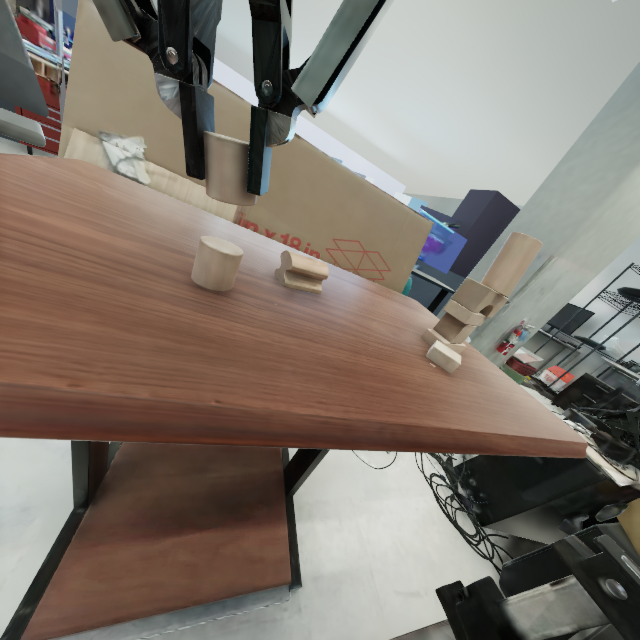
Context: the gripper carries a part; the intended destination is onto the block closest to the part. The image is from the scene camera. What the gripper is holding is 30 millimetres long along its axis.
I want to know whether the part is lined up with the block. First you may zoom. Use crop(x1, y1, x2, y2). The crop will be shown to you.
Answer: crop(120, 80, 310, 270)
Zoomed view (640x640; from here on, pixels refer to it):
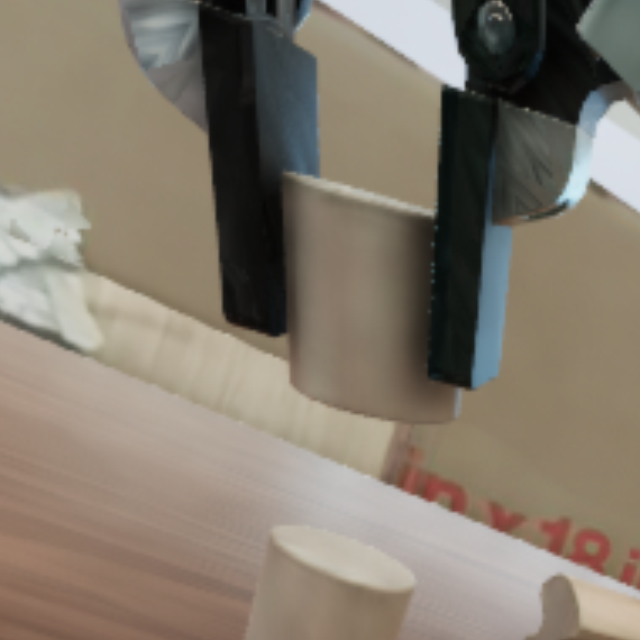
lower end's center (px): [377, 400]
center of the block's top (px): [346, 556]
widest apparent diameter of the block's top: 155 px
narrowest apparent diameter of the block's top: 41 px
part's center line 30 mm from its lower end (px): [380, 197]
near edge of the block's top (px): [341, 577]
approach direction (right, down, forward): [-0.43, 0.80, 0.42]
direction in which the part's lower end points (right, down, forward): [-0.24, 0.78, 0.58]
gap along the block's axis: 31.4 mm
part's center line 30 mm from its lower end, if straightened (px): [424, 217]
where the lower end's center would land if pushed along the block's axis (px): [336, 560]
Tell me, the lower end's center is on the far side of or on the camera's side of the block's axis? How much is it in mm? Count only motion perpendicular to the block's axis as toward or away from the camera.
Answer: Hard to tell from this view: probably between 11.0 mm to the camera's side and 1.0 mm to the camera's side. A closer look or another angle would help.
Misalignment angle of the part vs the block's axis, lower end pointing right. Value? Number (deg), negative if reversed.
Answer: +13.2
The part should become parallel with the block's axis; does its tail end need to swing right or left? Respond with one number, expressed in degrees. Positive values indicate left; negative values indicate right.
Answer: -13.2
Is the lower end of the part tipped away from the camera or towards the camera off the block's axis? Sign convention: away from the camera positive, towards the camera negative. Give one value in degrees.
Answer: +5.4
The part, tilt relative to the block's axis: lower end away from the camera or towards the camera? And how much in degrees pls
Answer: away, 5.4 degrees
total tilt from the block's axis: 14.2 degrees
